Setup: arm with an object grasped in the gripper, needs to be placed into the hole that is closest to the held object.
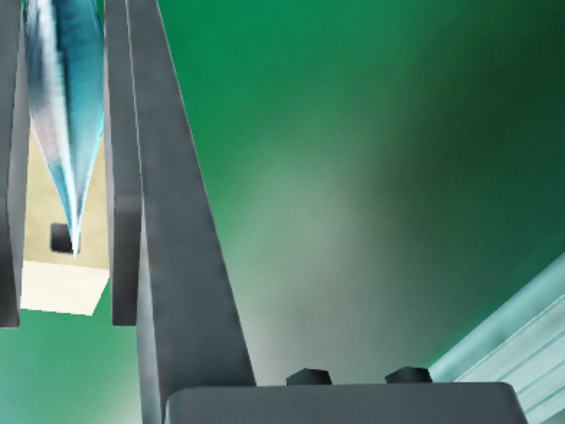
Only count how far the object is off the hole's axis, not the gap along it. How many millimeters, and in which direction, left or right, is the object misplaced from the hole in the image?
3.0 mm, right

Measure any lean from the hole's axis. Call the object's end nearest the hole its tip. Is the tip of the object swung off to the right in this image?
Yes.

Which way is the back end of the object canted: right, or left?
It's canted left.

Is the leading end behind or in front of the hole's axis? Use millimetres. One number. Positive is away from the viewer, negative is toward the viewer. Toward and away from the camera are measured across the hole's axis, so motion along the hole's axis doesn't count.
-7.7

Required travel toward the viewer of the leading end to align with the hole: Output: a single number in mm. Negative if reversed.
-7.7
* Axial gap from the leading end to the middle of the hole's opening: 7.8 mm
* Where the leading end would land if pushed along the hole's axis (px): [68, 272]

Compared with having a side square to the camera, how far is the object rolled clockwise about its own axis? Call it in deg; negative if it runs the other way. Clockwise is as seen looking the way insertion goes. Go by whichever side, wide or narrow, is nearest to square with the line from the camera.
-8
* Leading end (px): [75, 253]

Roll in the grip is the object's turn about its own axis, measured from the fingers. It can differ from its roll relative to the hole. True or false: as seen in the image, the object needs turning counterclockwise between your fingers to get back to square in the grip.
False

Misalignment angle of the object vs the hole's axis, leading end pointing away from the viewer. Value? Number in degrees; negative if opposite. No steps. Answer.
4

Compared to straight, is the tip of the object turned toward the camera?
No
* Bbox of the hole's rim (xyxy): [50, 223, 78, 254]
